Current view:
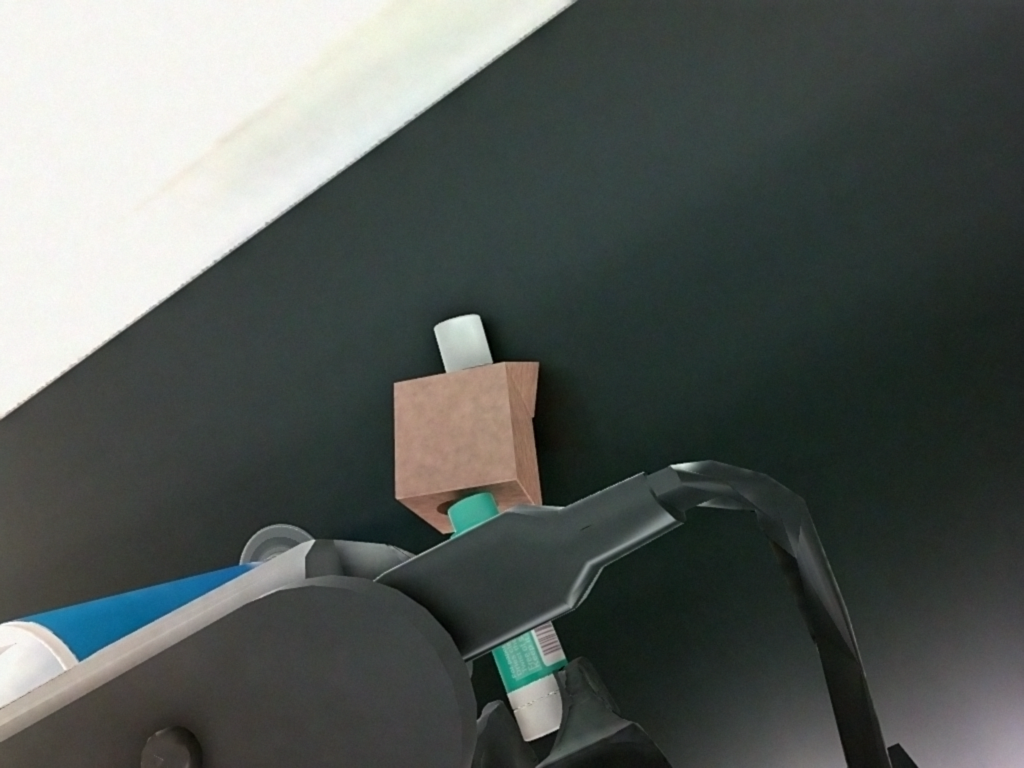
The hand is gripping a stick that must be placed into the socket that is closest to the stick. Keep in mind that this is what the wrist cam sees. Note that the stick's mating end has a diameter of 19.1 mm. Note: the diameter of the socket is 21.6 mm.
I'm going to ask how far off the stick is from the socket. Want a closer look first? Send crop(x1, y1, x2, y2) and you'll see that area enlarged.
crop(340, 428, 680, 768)
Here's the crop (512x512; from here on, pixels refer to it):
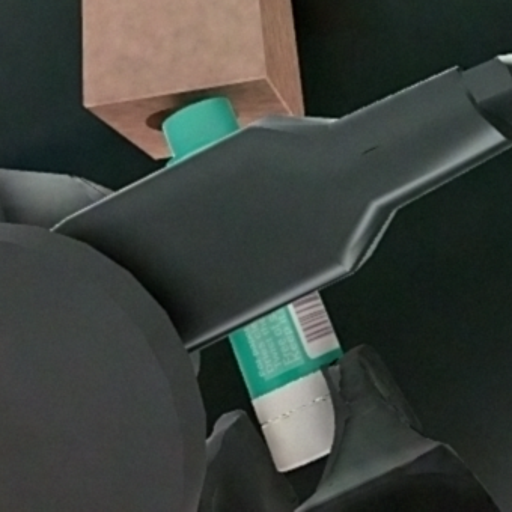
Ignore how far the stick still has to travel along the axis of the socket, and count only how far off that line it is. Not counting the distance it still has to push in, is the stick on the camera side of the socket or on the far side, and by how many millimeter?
On the camera side, 15 mm.
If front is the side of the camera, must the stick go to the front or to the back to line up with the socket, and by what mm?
To the back, 15 mm.
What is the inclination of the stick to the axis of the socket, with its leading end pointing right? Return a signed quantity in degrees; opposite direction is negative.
-16.9
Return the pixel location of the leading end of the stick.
(195, 113)
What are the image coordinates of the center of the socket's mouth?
(192, 119)
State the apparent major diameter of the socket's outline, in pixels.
94 px
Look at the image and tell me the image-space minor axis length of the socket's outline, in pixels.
28 px
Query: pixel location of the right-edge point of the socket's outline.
(239, 115)
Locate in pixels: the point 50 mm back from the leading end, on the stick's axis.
(287, 350)
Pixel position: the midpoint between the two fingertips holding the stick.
(319, 420)
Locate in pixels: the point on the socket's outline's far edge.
(193, 132)
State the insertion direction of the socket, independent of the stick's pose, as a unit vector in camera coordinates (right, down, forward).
[-0.10, -0.88, 0.46]
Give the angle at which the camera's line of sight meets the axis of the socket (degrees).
73.2°
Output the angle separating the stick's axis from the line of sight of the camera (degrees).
74.7°
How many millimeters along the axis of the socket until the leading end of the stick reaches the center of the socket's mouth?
3 mm
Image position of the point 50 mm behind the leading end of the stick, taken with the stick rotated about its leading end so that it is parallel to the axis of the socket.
(213, 370)
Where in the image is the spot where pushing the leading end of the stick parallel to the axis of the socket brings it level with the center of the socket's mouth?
(194, 98)
